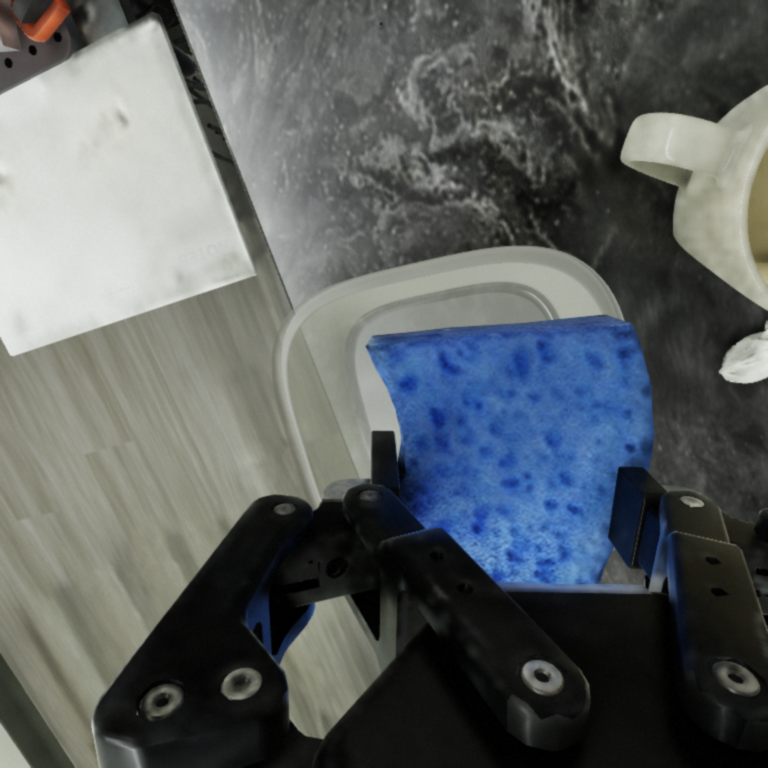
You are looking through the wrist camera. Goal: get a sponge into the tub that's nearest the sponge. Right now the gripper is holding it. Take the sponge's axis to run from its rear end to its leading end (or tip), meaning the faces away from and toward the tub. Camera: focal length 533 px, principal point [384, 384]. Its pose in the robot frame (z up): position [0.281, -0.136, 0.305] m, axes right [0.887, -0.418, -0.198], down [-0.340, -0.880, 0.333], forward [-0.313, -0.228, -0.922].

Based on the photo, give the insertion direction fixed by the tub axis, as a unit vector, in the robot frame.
[0.00, 0.00, -1.00]

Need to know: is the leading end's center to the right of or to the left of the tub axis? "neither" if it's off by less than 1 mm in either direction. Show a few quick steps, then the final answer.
Leading end at [490, 500], tub at [451, 434]
Gap along the axis ≈ 97.4 mm
Pushed straight in, it lands at [492, 394]
Its miss has a component of 36.2 px right
Scale that way ≈ 2.02 px/mm
Offset = 36.2 / 2.02 = 17.9 mm
Final answer: Right

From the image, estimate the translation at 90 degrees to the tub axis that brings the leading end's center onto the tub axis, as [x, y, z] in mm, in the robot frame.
[-27.2, -12.8, 0.0]

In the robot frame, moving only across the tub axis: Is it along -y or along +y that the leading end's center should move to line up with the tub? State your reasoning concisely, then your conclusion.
Move right ≈ -17.9 mm, along [0.88, -0.47, 0.00]
Move to the far side ≈ 24.1 mm, along [-0.47, -0.88, 0.00]
y: -17.9 × -0.47 + 24.1 × -0.88 = -12.8 mm
Final answer: -y

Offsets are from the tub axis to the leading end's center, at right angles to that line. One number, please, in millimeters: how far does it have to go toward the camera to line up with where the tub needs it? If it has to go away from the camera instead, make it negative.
-24.1 mm

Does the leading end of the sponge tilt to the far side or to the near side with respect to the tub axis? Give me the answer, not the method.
Far side

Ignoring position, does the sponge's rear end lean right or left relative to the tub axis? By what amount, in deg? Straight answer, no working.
10° right

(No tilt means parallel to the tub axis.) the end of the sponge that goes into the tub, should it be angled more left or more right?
right

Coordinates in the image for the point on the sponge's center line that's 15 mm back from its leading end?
[498, 525]

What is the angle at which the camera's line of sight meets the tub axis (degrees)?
25

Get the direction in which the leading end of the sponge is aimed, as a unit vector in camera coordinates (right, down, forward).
[0.02, -0.27, 0.96]

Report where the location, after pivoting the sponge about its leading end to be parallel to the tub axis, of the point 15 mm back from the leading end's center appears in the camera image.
[489, 527]

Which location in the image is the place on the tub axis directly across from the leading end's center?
[428, 553]
